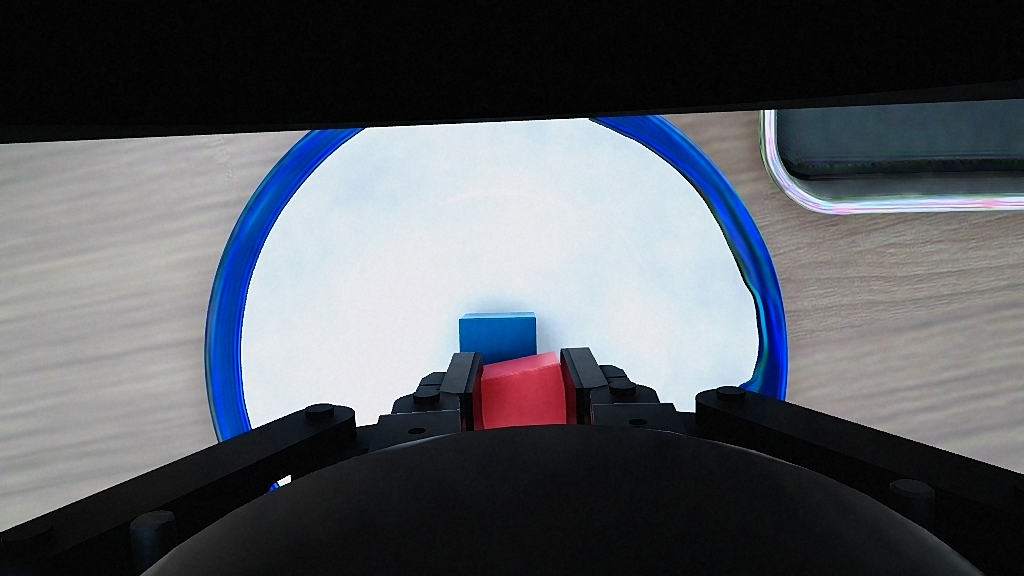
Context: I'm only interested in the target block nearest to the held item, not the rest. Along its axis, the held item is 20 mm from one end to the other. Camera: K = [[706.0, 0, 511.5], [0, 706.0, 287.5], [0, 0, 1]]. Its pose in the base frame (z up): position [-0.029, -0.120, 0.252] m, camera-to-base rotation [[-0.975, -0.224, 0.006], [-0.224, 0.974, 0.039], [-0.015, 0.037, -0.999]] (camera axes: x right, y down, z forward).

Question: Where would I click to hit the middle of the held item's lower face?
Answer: (525, 395)
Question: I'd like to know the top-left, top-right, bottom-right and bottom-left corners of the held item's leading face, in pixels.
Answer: (479, 366), (555, 350), (571, 424), (494, 439)
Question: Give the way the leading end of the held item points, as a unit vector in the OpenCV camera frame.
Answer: [0.01, -0.06, 1.00]
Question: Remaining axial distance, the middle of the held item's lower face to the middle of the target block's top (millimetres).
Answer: Hard to tell when looking along the axis: about 0 to 14 mm. A side view would settle it.
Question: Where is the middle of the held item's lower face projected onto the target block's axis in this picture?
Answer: (498, 356)
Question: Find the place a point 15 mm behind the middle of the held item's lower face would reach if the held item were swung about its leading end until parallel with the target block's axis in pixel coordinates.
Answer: (525, 407)
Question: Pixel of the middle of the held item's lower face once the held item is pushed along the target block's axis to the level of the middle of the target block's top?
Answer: (525, 394)
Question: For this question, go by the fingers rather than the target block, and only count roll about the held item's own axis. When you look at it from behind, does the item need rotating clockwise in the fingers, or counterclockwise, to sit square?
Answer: clockwise
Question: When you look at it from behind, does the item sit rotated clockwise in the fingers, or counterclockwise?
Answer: counterclockwise
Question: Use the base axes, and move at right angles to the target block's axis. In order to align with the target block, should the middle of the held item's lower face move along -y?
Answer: Yes
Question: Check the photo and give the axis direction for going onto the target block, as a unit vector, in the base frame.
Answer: [0.00, 0.00, -1.00]
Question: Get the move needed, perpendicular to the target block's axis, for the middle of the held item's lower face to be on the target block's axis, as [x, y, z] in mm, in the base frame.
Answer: [9.1, -8.2, 0.0]
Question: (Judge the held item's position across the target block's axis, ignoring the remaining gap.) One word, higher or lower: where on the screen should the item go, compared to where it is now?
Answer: higher
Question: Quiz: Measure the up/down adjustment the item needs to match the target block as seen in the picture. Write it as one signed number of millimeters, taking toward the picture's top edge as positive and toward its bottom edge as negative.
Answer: +10.0 mm
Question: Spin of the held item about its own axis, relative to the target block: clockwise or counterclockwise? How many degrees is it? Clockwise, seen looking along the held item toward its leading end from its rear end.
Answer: 10 degrees counterclockwise
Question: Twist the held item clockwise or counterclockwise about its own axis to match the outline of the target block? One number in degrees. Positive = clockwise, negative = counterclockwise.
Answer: 10
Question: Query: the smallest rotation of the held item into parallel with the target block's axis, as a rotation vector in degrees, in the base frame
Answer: [1, 0, 0]
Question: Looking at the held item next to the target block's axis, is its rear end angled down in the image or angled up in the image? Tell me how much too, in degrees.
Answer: 1 degree down
